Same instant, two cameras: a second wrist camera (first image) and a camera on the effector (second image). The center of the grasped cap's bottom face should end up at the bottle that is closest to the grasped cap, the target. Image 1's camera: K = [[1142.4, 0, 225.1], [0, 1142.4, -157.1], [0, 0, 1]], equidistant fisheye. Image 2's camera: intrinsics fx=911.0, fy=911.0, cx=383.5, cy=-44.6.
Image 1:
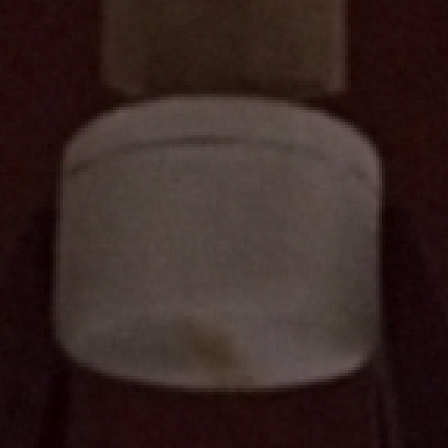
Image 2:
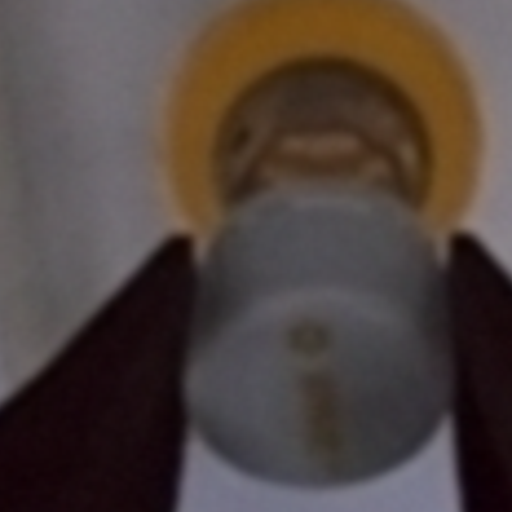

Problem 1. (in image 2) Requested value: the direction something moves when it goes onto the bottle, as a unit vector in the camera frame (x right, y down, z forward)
[-0.07, -0.03, 1.00]
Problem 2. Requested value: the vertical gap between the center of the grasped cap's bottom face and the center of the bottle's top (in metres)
0.0088 m
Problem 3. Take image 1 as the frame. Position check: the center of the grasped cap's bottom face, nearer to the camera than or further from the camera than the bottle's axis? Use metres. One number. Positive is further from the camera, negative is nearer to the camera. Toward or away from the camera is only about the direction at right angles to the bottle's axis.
-0.0057
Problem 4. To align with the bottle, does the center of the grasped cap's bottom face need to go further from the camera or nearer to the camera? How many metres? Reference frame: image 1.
Further, 0.0057 m
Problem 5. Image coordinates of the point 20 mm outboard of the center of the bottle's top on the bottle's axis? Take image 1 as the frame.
(224, 278)
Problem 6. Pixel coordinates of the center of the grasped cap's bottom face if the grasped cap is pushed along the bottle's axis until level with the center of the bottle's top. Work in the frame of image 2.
(322, 251)
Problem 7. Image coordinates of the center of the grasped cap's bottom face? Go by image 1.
(221, 169)
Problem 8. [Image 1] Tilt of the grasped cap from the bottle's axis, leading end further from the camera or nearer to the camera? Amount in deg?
Further, 22°
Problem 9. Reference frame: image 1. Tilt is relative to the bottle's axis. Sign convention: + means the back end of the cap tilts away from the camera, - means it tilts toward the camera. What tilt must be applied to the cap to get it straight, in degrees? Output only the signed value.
+22
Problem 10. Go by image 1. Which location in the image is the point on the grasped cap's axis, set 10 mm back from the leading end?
(218, 263)
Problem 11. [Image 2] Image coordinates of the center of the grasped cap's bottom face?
(322, 275)
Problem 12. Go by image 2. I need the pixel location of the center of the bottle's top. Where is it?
(322, 210)
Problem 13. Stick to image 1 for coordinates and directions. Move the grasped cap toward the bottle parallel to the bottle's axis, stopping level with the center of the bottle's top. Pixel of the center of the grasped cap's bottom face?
(222, 82)
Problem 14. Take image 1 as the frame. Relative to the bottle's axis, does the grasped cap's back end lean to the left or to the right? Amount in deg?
Left, 1°
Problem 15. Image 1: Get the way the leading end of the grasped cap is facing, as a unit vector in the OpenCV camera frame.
[0.02, -0.75, 0.66]
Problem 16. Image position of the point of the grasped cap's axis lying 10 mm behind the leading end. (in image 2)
(321, 337)
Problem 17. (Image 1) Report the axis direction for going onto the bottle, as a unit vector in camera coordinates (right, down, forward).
[0.01, -0.95, 0.32]
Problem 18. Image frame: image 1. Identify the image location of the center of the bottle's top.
(225, 89)
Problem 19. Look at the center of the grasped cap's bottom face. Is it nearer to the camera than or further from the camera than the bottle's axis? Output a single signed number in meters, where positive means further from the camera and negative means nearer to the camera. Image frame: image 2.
0.0057
